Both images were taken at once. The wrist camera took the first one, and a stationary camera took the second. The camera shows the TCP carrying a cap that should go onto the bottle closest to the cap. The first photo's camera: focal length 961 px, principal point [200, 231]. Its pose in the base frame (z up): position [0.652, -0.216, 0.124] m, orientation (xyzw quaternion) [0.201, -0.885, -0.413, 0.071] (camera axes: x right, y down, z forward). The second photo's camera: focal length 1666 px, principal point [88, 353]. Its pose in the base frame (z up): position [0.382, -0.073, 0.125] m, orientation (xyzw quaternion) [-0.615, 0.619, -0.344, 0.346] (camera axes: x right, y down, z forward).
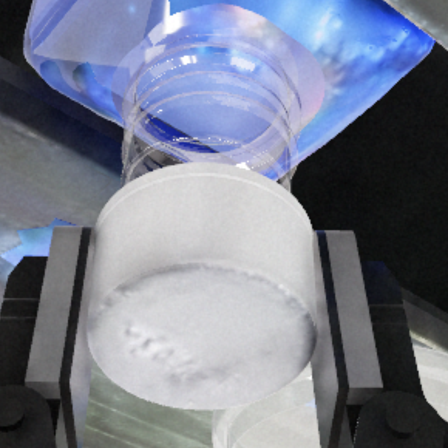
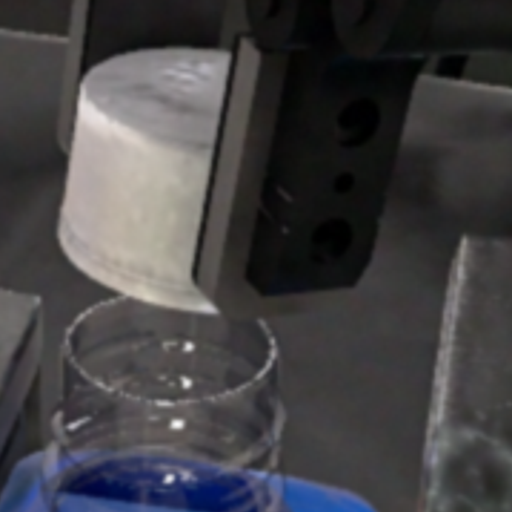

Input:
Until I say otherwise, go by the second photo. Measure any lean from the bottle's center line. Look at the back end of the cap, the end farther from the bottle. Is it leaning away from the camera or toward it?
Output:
Away

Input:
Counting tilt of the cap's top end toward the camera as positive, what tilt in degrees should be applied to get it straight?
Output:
1.7°

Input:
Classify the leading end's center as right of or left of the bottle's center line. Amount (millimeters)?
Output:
Right, 3.5 mm

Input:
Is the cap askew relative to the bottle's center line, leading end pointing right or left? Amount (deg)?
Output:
Left, 5.8°

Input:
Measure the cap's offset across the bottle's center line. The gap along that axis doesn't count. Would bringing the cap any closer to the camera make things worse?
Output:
No

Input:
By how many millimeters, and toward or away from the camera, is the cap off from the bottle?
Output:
1.5 mm away from the camera.
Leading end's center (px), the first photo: [203, 246]
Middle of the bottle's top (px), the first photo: [204, 197]
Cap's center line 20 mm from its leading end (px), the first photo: [201, 328]
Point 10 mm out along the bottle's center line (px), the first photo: [202, 235]
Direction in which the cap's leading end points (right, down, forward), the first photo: [0.02, -0.69, 0.72]
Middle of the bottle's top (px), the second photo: [170, 343]
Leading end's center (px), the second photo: [196, 245]
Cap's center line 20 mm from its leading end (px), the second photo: [215, 118]
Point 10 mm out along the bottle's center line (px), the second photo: [171, 285]
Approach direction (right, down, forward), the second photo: [0.01, 0.85, 0.52]
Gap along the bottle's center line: 15.8 mm
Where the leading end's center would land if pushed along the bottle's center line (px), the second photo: [193, 338]
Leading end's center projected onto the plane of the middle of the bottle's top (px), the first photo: [206, 184]

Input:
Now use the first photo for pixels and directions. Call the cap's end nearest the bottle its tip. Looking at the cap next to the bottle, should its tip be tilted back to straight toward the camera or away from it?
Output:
Its tip should be tilted back toward the camera.

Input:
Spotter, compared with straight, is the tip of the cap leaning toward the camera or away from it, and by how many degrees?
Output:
Away from the camera, 6.0°
